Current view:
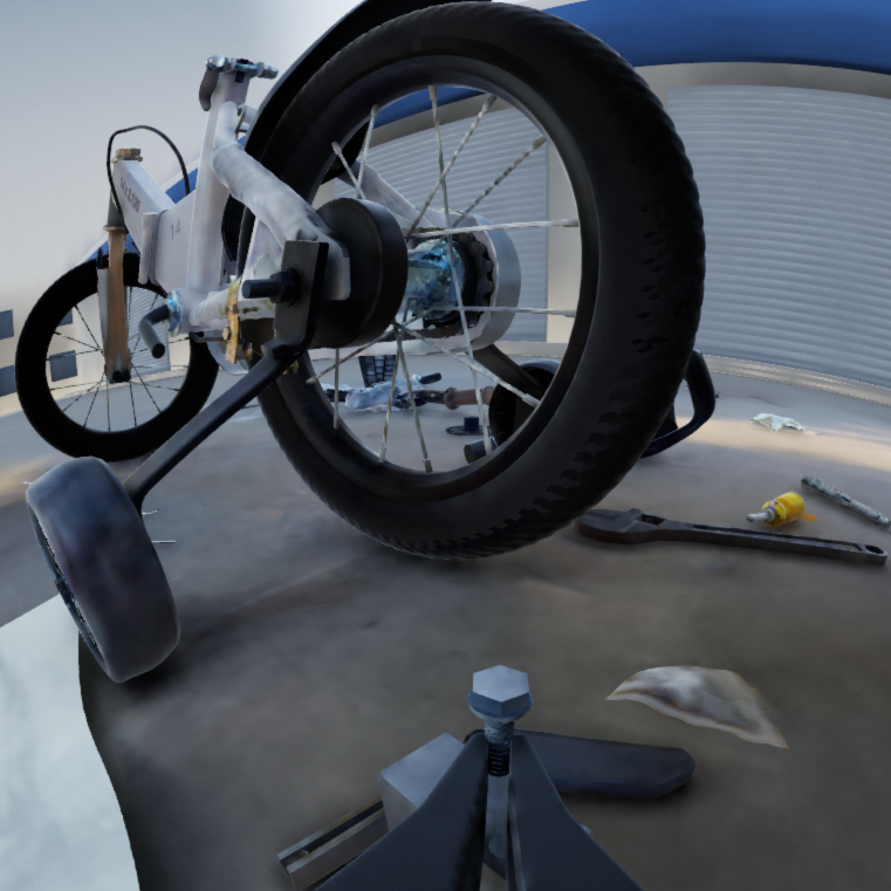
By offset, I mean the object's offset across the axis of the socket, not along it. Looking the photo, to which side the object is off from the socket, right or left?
Left
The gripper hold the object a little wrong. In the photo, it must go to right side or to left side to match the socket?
Right side
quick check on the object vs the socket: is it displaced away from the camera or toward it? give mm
away from the camera, 8 mm
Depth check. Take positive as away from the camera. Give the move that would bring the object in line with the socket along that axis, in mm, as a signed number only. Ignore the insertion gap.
-8
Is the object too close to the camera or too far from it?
Too far
